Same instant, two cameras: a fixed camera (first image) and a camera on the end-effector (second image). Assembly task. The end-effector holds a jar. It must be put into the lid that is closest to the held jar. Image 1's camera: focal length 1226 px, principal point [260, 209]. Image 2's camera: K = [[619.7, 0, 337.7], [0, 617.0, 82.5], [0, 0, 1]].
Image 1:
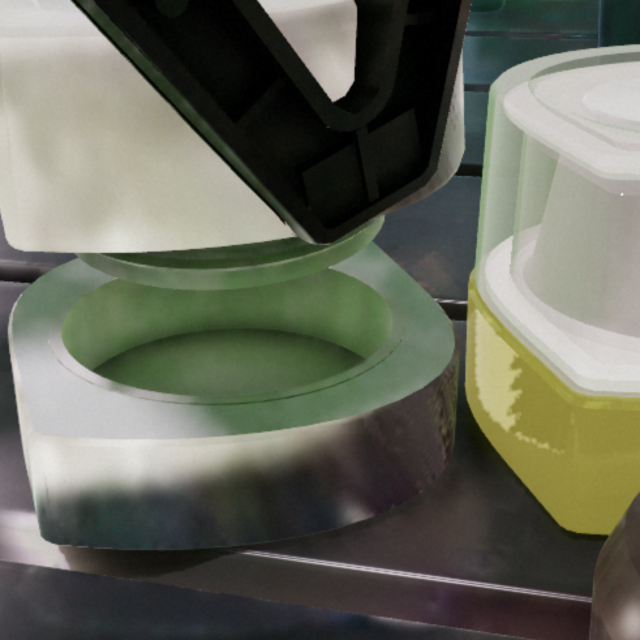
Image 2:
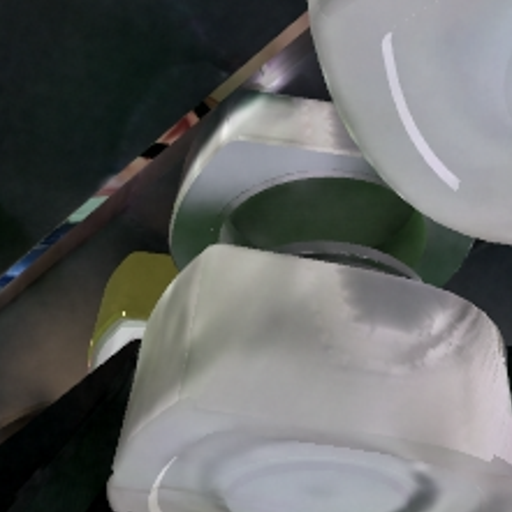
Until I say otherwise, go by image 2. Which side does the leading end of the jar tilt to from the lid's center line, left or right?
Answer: Right
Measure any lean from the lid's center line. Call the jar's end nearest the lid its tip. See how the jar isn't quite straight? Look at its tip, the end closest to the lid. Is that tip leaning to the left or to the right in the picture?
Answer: Right
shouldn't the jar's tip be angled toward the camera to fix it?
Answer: yes
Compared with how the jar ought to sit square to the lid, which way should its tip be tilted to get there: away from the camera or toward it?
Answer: Toward it
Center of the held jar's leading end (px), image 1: [225, 214]
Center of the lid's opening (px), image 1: [227, 315]
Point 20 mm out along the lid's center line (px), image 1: [220, 149]
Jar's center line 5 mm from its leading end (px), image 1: [222, 172]
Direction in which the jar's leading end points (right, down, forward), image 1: [0.05, 0.91, 0.42]
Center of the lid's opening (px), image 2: [323, 247]
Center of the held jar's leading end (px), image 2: [324, 310]
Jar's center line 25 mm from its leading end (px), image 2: [318, 474]
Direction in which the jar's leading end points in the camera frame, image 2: [0.01, -0.58, 0.81]
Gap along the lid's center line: 12.6 mm
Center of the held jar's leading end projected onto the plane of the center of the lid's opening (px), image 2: [321, 247]
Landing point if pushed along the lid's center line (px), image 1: [229, 316]
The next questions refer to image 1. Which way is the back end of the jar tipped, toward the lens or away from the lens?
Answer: Toward the lens
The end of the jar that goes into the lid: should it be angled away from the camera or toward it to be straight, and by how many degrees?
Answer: Toward the camera, 5°
